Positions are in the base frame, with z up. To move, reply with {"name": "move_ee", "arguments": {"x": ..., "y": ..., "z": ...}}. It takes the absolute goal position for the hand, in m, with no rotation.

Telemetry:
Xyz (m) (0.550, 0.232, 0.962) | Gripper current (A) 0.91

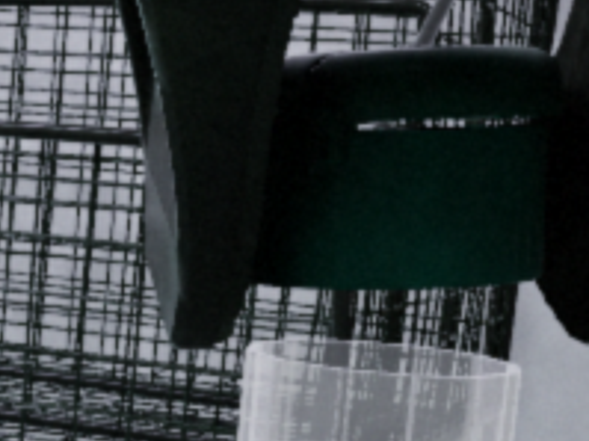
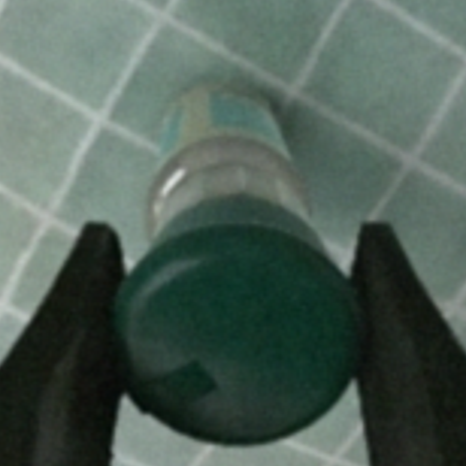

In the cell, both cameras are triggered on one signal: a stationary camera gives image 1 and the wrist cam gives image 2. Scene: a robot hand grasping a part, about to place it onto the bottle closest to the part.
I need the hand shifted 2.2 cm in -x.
{"name": "move_ee", "arguments": {"x": 0.528, "y": 0.232, "z": 0.962}}
